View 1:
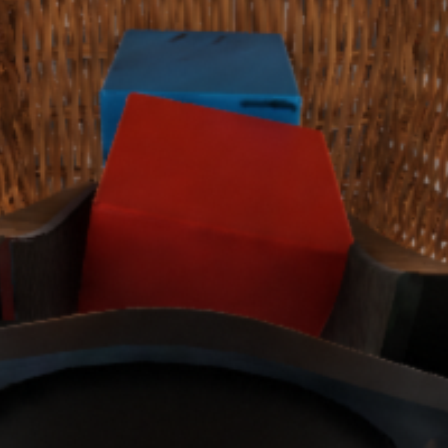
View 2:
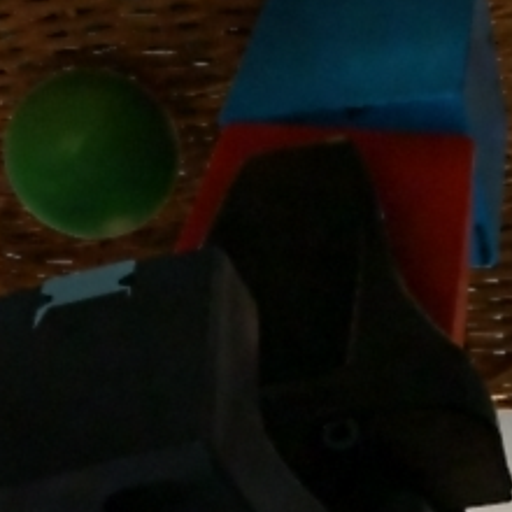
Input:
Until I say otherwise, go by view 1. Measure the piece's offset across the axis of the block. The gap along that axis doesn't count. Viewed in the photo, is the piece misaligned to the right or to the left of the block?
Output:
Right
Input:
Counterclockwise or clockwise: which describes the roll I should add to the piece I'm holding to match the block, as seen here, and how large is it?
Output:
Counterclockwise, 11°.
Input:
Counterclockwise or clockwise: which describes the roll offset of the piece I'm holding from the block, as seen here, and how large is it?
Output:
Clockwise, 11°.
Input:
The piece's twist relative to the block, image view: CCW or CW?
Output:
CW
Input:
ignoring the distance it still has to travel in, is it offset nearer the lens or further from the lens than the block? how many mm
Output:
further from the lens, 2.4 mm
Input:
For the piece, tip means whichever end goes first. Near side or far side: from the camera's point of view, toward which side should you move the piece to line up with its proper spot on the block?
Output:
Near side
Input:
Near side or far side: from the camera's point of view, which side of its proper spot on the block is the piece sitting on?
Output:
Far side
